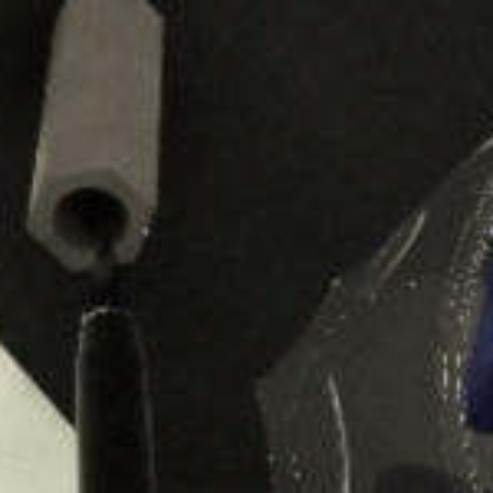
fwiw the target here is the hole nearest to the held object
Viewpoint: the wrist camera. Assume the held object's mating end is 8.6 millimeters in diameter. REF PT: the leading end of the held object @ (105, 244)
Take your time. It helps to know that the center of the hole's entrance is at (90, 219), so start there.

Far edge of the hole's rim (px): (88, 251)
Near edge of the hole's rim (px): (93, 187)
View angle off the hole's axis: 33 deg
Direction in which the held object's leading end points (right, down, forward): [-0.03, -0.56, 0.83]
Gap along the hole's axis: 4.8 mm
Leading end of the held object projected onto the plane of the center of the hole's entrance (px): (106, 224)
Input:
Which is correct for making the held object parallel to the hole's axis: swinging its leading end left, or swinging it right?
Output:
Right
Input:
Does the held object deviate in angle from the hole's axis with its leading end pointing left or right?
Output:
Left
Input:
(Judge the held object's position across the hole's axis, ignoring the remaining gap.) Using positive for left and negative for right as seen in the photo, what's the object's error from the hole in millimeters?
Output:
-2.2 mm
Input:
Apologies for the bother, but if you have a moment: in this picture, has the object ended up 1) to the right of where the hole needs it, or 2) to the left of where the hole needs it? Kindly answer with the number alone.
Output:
1
